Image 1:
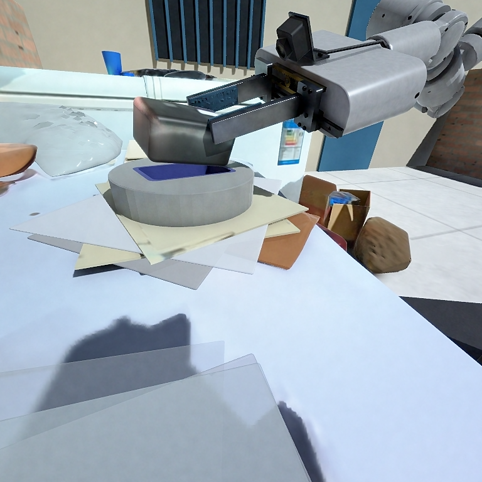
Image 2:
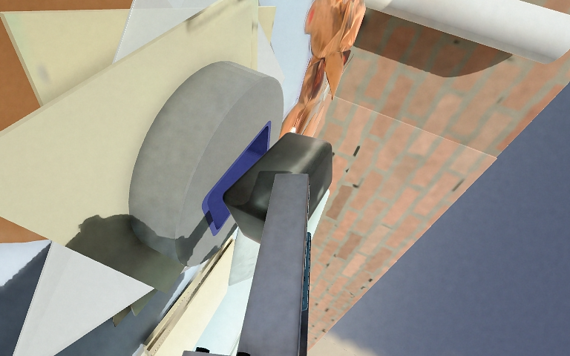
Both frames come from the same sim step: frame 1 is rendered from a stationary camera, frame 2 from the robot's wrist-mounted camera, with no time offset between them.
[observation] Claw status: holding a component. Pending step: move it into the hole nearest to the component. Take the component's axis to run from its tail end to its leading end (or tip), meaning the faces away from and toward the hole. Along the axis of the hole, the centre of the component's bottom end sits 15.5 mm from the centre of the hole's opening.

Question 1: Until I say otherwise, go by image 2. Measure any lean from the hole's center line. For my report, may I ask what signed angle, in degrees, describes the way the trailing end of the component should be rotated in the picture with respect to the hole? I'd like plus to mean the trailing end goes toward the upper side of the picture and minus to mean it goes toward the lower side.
-3°
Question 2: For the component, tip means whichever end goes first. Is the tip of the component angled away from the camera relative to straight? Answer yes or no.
yes
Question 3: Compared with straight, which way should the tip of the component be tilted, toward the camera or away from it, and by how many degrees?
Toward the camera, 18°
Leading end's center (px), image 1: (182, 154)
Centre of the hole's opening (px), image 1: (185, 169)
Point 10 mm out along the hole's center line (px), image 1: (184, 159)
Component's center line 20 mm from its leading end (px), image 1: (185, 135)
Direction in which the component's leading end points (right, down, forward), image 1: [-0.31, 0.71, 0.63]
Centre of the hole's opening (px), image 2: (243, 175)
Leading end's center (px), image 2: (263, 179)
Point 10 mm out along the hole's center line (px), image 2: (255, 180)
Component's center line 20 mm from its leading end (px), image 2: (286, 187)
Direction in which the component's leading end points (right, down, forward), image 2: [-0.85, -0.30, 0.44]
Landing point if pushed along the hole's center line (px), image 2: (245, 170)
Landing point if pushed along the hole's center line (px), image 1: (183, 170)
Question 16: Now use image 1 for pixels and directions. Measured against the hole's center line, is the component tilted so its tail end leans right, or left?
Right
